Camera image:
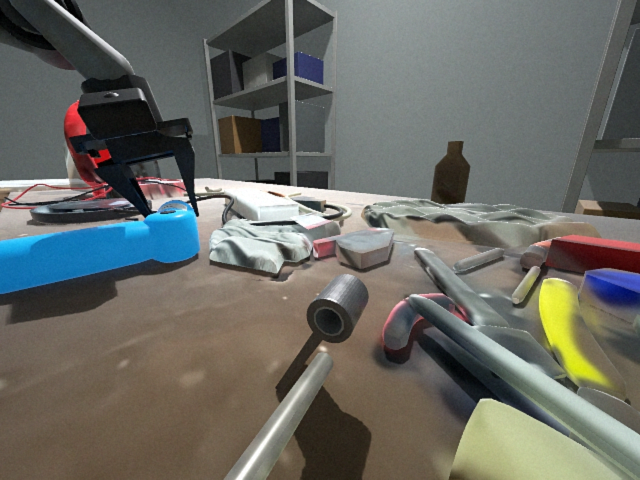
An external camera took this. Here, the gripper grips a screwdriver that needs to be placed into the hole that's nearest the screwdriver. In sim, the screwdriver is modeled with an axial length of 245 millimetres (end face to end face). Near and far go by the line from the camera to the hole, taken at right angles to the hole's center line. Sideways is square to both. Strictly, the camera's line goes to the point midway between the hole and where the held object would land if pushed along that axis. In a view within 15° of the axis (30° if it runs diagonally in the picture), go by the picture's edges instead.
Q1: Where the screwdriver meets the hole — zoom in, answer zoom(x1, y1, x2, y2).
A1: zoom(200, 270, 410, 480)
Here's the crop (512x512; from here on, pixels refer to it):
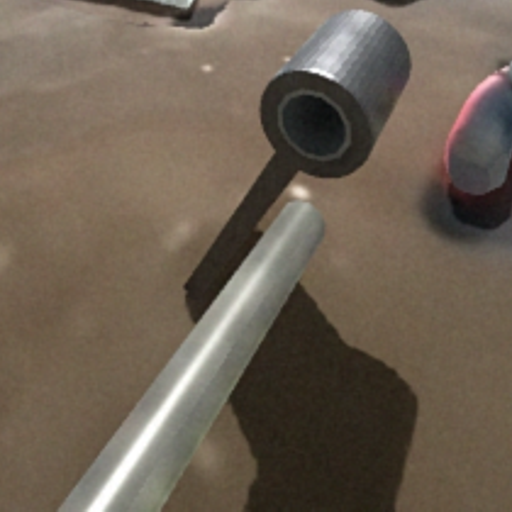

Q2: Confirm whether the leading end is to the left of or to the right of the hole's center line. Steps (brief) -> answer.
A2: Leading end at (303, 222), hole at (313, 125)
Gap along the axis ≈ 13.9 mm
Pushed straight in, it lands at (346, 148)
Its miss has a component of 40.4 px to the right
Scale that way ≈ 8.06 px/mm
Offset = 40.4 / 8.06 = 5.0 mm
Answer: right

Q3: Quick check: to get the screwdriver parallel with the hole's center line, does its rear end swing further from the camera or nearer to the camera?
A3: further
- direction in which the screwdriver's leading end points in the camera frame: [0.40, -0.15, 0.90]
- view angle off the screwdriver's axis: 41°
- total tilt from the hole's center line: 7°
